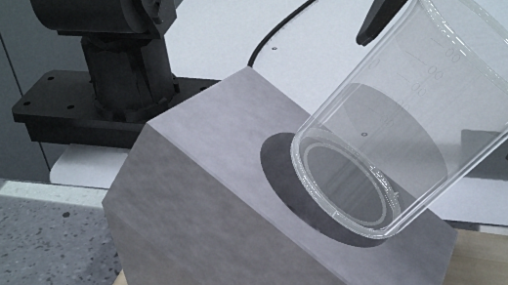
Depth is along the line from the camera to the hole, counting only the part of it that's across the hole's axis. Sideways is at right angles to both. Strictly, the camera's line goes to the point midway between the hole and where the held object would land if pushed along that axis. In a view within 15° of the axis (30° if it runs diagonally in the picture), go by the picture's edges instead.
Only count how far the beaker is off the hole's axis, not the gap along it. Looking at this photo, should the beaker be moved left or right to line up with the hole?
It should be moved left.
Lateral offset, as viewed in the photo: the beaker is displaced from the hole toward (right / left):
Right
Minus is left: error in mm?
3.4 mm
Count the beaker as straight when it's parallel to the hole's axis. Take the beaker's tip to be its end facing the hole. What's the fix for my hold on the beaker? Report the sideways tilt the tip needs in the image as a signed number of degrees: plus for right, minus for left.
5.5°
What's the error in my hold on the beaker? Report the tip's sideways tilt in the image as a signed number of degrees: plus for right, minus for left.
-5.5°
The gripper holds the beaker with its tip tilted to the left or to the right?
The tip is tilted to the left.
